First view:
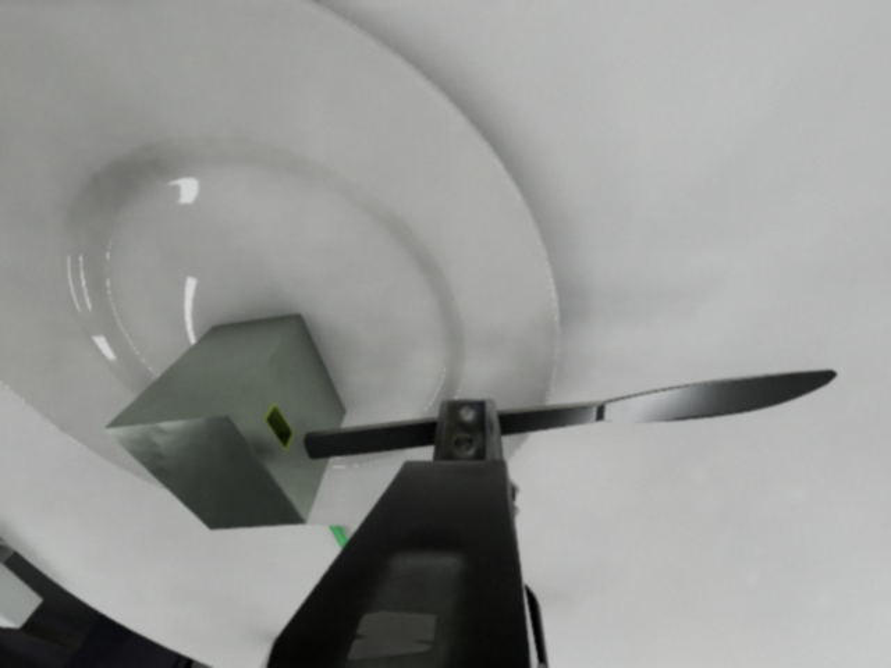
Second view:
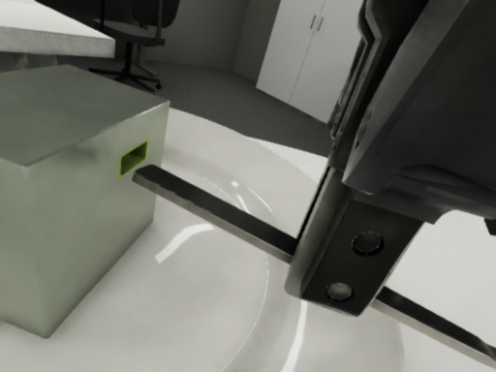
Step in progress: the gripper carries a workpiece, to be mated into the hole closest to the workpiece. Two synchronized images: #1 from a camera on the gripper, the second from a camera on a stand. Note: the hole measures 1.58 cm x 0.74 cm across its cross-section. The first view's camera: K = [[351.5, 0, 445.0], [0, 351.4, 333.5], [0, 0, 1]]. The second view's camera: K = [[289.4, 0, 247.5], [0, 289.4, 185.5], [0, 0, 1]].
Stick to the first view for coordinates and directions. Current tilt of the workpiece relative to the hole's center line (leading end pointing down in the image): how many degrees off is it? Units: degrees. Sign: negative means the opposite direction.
+1
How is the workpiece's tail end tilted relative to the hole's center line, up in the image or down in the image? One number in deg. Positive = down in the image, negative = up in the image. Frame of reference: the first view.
-1
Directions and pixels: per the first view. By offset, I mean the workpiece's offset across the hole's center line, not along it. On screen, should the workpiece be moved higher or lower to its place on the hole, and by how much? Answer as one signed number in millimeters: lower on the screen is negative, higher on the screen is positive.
+8 mm
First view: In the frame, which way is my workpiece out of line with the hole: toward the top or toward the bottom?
bottom
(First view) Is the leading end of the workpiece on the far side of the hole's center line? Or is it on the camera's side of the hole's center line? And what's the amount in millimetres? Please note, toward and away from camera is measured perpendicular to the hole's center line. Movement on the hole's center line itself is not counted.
far side, 5 mm
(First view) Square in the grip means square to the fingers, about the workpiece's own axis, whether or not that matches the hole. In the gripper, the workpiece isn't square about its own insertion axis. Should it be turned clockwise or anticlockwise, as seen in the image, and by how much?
anticlockwise, 9°
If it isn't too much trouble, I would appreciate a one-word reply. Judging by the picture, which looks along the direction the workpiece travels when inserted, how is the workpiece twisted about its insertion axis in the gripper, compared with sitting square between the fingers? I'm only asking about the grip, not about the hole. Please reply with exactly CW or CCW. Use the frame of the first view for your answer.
CW
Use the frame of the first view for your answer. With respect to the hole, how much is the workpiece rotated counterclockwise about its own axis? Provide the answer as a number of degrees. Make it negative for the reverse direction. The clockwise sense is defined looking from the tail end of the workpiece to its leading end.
-10
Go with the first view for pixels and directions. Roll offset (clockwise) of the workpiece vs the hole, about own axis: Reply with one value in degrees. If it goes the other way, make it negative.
+10
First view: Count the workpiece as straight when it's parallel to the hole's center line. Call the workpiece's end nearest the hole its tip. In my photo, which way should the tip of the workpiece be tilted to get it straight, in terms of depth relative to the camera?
Away from the camera
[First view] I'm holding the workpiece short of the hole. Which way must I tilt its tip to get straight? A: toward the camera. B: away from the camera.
B
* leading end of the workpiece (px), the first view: (307, 446)
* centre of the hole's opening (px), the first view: (280, 426)
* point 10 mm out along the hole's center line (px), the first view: (304, 424)
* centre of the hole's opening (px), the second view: (134, 158)
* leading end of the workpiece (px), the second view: (141, 171)
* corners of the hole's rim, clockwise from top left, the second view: (121, 157), (147, 141), (145, 158), (120, 176)
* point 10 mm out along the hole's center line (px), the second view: (161, 168)
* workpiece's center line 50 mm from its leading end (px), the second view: (286, 248)
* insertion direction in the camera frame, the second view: [-0.94, -0.35, 0.05]
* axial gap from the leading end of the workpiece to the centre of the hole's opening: 8 mm
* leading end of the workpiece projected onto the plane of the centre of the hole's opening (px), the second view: (118, 162)
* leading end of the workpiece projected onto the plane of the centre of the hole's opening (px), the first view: (288, 448)
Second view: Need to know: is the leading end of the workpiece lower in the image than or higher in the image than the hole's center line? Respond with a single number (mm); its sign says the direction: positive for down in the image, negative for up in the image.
+3
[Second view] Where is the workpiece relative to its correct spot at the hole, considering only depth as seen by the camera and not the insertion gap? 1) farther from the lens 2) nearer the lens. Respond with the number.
2
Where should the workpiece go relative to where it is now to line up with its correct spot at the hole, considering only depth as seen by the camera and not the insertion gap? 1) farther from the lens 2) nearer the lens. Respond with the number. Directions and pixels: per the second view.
1
